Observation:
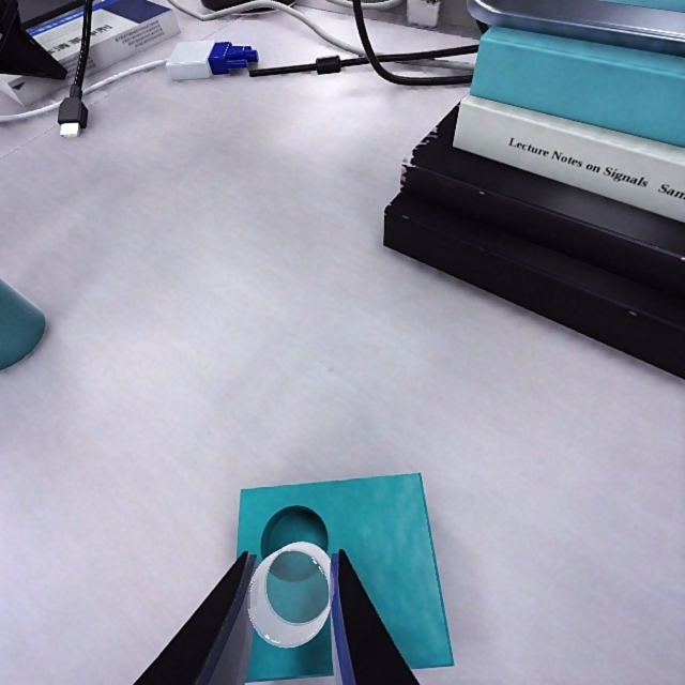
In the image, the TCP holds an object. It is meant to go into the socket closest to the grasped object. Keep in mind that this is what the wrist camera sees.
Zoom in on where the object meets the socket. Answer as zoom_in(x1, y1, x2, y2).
zoom_in(150, 375, 460, 685)
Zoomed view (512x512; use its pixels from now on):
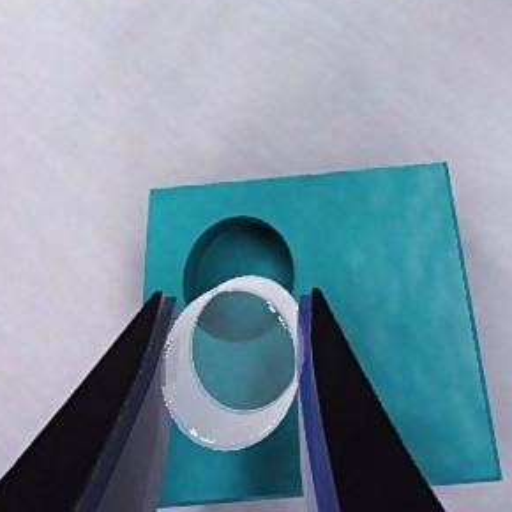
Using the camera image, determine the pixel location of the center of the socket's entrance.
(238, 276)
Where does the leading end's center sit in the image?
(247, 342)
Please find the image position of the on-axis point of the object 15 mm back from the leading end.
(238, 354)
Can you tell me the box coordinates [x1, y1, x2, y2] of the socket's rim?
[182, 216, 294, 342]
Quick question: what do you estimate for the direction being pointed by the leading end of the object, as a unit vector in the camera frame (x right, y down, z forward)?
[0.00, 0.44, 0.90]
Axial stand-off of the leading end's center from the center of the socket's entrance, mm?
Hard to tell when looking along the axis: about 0 to 14 mm. A side view would help.
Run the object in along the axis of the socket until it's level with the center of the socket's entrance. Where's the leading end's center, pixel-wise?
(255, 342)
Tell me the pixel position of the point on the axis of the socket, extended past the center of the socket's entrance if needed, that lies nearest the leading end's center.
(230, 272)
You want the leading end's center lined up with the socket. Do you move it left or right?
Left
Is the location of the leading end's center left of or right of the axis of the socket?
Right
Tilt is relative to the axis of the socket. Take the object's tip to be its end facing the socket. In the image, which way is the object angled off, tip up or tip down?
Tip up
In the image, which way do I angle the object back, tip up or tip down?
Tip down
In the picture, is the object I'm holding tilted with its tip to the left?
Yes
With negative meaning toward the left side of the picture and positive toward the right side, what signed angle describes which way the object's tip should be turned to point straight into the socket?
+4°
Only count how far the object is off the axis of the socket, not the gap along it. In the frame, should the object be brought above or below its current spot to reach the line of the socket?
Above
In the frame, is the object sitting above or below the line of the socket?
Below
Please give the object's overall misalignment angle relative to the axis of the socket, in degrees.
7
